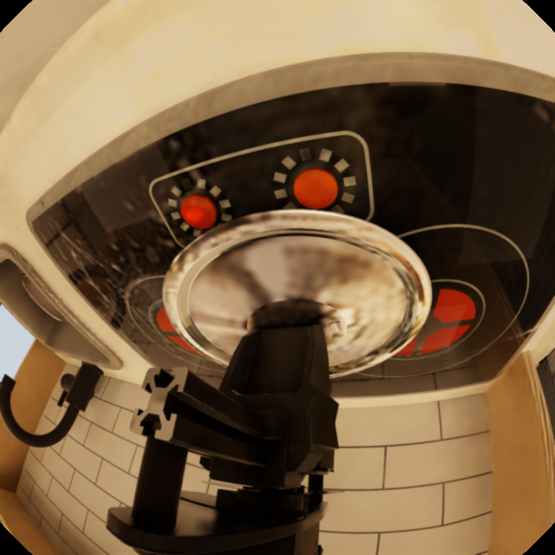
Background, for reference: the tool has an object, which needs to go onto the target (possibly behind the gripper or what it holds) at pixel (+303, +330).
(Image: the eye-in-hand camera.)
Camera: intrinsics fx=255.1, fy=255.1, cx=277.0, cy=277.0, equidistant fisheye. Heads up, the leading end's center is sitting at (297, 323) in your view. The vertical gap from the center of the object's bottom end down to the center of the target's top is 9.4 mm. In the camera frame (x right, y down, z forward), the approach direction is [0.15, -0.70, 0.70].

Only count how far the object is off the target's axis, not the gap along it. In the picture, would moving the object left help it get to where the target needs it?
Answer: No

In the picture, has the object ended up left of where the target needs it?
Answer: Yes

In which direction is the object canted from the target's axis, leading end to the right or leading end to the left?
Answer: left

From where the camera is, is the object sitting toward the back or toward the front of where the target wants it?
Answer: front

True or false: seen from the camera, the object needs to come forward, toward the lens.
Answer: False
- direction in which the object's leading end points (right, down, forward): [0.06, -0.71, 0.70]
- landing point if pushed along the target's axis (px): (299, 304)
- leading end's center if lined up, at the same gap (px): (301, 348)
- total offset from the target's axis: 18.4 mm
